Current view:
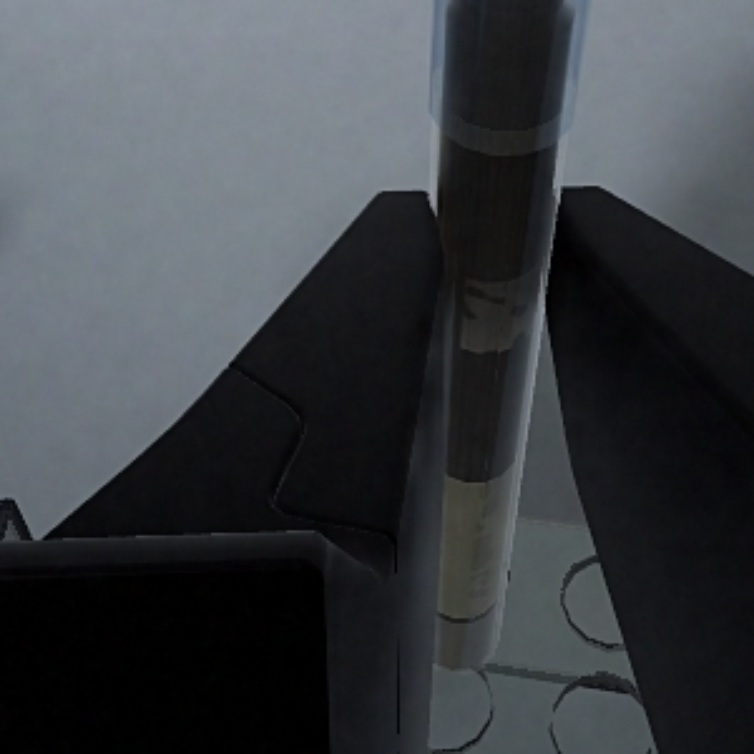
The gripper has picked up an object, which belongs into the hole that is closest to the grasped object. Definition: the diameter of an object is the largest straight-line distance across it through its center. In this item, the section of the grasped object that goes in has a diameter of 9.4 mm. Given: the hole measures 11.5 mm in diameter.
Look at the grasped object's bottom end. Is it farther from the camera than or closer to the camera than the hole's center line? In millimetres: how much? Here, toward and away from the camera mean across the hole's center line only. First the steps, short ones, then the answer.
Lower end at x=456, y=632, hole at x=442, y=699
Gap along the axis ≈ 18.3 mm
Pushed straight in, it lands at x=464, y=702
Its miss has a component of 6.3 px closer to the camera
Scale that way ≈ 8.55 px/mm
Offset = 6.3 / 8.55 = 0.7 mm
Answer: Closer, 0.7 mm

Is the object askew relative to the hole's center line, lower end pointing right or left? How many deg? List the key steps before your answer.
Lower end at x=456, y=632
50 mm back along its center line: x=477, y=385
If it were straight, that would be at x=423, y=368
The difference has a component of 50.2 px right
At about 11.53 px/mm, that's 50.2 / 11.53 = 4.4 mm
Its top leans asin(4.4 / 50) = 5° that way, so its lower end points left
Answer: Left, 5°

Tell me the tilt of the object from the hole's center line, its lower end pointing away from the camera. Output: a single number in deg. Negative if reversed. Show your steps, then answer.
If it were straight, the object would be seen about 25° from end-on
It's seen about 23° from end-on
Its top leans 25 - 23 = 2° closer to the camera, so its lower end points farther from the camera
Answer: +2
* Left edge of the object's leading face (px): x=413, y=636
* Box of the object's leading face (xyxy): [413, 590, 499, 675]
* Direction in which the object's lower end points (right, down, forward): [0.01, 0.72, 0.70]
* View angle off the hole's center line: 23°
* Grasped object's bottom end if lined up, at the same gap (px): x=432, y=628
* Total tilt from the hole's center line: 6°
